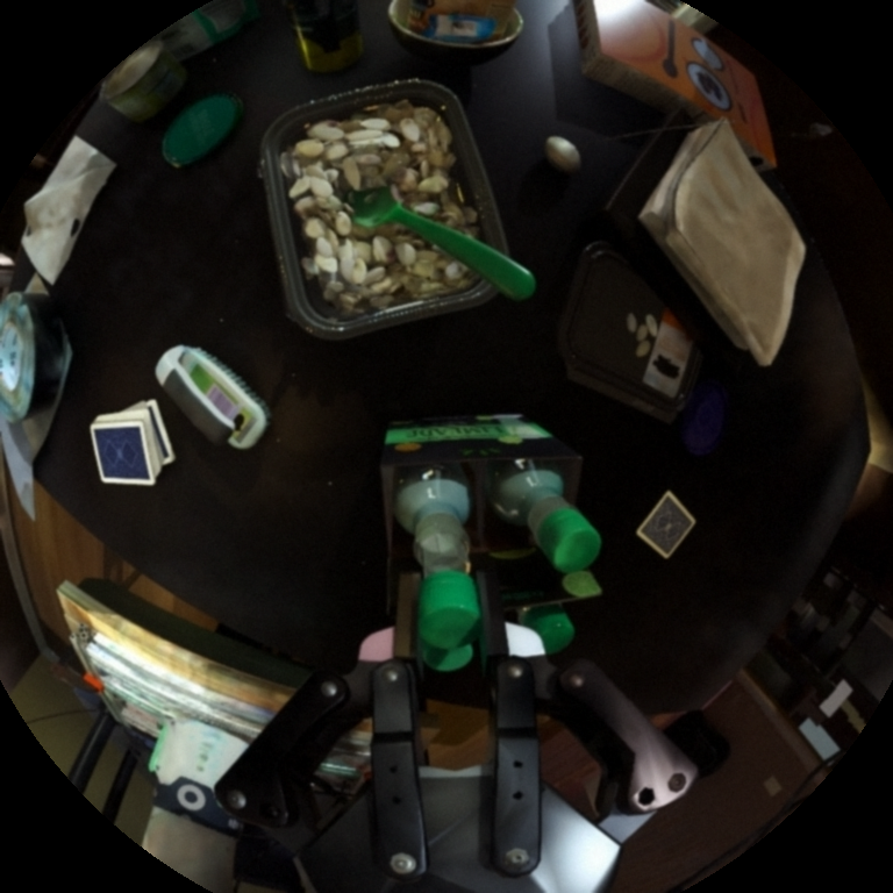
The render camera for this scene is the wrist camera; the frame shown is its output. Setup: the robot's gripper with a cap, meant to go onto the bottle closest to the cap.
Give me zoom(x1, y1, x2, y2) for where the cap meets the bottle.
zoom(360, 520, 500, 660)
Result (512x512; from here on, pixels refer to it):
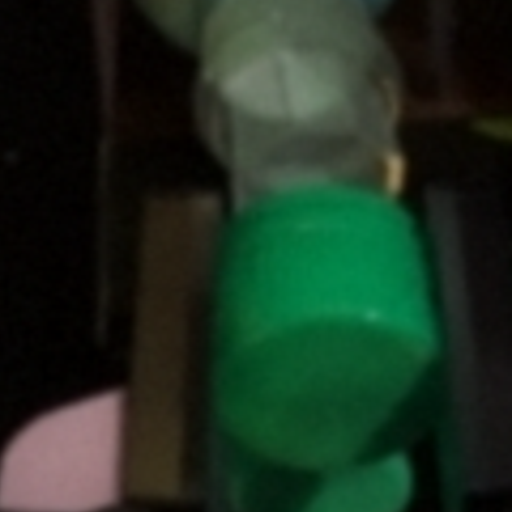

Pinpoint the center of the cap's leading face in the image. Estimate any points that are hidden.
[320, 269]

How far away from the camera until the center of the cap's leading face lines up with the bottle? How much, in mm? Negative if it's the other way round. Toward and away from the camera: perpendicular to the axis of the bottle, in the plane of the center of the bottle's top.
-3

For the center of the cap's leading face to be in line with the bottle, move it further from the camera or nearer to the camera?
Nearer

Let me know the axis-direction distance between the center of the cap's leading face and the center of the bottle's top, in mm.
10

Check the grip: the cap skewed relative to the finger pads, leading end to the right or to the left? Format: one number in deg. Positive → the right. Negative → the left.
-1

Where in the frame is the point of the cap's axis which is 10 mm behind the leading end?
[324, 332]

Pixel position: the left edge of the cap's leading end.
[209, 283]

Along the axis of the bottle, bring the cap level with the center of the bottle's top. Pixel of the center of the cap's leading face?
[309, 212]

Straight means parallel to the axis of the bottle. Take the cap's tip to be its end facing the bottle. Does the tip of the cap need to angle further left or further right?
Further left

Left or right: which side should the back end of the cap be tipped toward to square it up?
Right

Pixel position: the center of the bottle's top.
[318, 191]

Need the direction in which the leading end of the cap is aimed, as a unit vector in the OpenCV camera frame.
[-0.04, -0.30, 0.95]

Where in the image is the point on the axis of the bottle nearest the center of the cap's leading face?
[330, 248]

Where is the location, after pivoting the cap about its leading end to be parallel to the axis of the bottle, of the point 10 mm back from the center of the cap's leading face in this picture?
[333, 330]
